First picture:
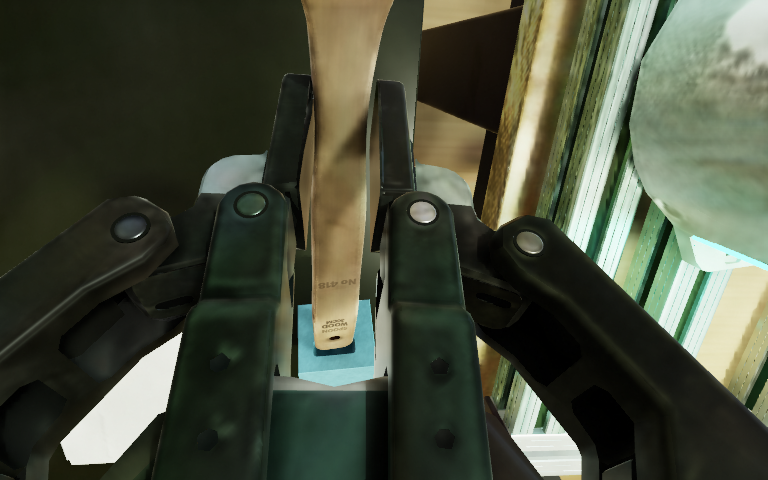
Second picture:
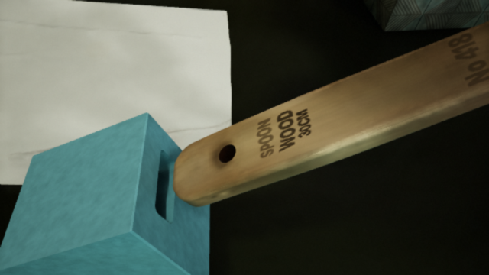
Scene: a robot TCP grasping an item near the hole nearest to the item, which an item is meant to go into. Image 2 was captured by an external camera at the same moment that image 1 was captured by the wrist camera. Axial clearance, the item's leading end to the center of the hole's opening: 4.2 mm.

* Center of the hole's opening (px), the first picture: (334, 346)
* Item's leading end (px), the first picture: (333, 343)
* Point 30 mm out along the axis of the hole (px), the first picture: (332, 323)
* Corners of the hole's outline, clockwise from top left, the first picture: (312, 340), (354, 336), (355, 353), (313, 357)
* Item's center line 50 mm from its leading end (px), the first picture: (334, 312)
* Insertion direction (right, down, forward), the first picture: [-0.05, 0.61, 0.79]
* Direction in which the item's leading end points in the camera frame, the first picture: [-0.11, 0.50, 0.86]
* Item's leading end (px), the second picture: (178, 181)
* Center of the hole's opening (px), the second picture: (166, 185)
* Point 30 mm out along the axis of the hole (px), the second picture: (250, 158)
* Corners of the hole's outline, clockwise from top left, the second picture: (160, 147), (177, 164), (172, 226), (154, 210)
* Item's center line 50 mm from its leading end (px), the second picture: (319, 125)
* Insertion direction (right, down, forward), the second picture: [-0.91, 0.31, 0.28]
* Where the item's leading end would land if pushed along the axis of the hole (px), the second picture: (167, 184)
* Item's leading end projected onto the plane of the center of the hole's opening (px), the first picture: (333, 346)

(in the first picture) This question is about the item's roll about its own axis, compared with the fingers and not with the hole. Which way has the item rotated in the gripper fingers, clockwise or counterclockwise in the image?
Counterclockwise

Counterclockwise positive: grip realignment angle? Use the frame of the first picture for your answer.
-9.8°

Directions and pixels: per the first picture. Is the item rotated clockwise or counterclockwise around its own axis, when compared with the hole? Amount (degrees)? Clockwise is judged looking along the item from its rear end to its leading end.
Counterclockwise, 4.4°

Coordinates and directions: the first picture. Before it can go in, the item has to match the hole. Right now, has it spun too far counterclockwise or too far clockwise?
counterclockwise

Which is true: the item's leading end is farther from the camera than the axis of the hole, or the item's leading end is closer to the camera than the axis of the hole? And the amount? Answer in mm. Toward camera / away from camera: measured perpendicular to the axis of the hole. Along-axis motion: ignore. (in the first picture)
Farther, 0.3 mm

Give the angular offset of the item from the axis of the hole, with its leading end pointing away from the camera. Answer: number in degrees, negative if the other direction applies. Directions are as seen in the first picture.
7.8

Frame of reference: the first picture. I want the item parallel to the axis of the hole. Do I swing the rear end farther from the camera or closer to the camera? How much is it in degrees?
Farther, 7.8°

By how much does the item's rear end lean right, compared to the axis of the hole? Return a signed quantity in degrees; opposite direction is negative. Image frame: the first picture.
2.3

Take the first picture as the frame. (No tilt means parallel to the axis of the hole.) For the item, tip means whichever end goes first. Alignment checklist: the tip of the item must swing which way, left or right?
right
